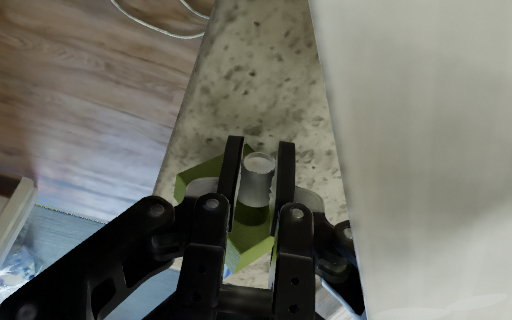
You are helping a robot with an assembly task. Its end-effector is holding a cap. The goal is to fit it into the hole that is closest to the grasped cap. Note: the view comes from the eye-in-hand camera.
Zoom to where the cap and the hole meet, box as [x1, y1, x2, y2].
[200, 150, 300, 250]
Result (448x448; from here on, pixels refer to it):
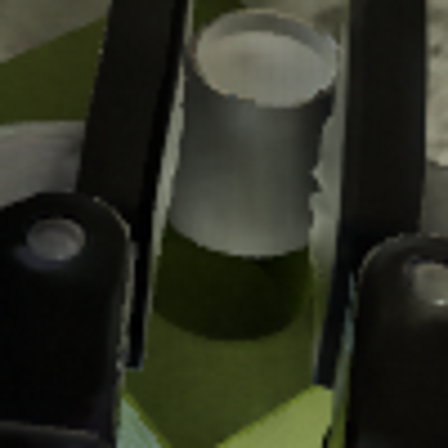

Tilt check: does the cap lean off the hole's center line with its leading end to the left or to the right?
Right

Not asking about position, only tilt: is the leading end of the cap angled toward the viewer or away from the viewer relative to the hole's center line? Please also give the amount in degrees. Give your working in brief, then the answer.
Leading end at (246,197)
10 mm back along its center line: (256,121)
If it were straight, that would be at (269,135)
The difference has a component of 10.1 px away from the viewer
At about 7.83 px/mm, that's 10.1 / 7.83 = 1.3 mm
Its rear end leans asin(1.3 / 10) = 7° that way, so its leading end points toward the viewer
Answer: Toward, 7°

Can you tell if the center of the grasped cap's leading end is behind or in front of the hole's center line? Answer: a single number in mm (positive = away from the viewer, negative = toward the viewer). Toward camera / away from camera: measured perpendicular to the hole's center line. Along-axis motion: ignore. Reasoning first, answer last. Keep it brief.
Leading end at (246,197), hole at (220,259)
Gap along the axis ≈ 9.9 mm
Pushed straight in, it lands at (224,254)
Its miss has a component of 5.6 px away from the viewer
Scale that way ≈ 7.76 px/mm
Offset = 5.6 / 7.76 = 0.7 mm
Answer: 0.7
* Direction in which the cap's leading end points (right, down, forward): [-0.10, 0.78, 0.61]
